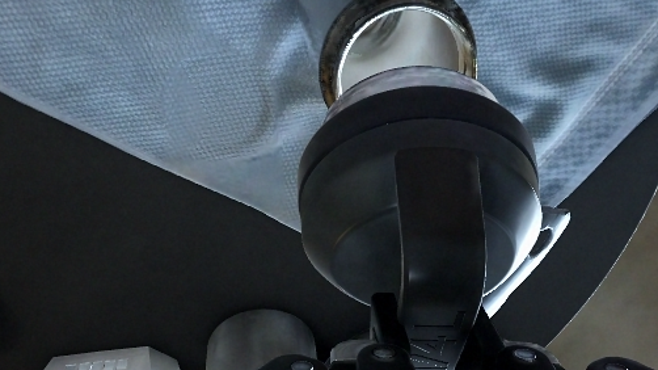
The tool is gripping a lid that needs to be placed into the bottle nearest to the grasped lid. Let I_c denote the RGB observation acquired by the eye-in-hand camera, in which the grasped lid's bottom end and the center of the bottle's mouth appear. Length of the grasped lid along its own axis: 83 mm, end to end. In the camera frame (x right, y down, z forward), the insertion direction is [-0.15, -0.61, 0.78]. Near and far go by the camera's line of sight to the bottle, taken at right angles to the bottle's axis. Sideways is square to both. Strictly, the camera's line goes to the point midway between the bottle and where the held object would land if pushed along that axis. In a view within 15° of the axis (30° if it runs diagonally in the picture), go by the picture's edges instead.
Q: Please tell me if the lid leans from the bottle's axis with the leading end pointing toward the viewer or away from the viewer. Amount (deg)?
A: 9.3° toward
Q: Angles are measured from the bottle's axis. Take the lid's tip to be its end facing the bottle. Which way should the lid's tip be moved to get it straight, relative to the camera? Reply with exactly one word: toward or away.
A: away
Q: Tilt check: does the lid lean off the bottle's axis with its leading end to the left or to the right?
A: right
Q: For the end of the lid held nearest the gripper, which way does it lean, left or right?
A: left
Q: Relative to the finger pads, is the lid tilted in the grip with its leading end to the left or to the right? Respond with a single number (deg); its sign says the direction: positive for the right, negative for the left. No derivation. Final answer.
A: 0.6
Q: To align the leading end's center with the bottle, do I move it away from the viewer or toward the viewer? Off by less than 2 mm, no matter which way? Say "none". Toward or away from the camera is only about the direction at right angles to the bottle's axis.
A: away
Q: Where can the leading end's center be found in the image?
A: (411, 149)
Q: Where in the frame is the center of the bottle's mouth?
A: (406, 83)
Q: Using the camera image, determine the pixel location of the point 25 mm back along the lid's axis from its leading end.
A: (415, 200)
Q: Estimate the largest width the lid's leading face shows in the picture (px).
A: 192
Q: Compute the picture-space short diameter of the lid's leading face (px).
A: 146
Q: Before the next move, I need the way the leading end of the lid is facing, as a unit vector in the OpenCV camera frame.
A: [0.00, -0.82, 0.58]
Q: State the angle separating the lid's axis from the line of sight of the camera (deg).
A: 41.6
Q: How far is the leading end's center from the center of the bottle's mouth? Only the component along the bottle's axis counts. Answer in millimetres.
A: 96.5 mm
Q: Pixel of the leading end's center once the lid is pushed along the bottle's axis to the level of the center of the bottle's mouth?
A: (365, 65)
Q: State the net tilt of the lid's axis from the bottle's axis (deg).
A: 18.3
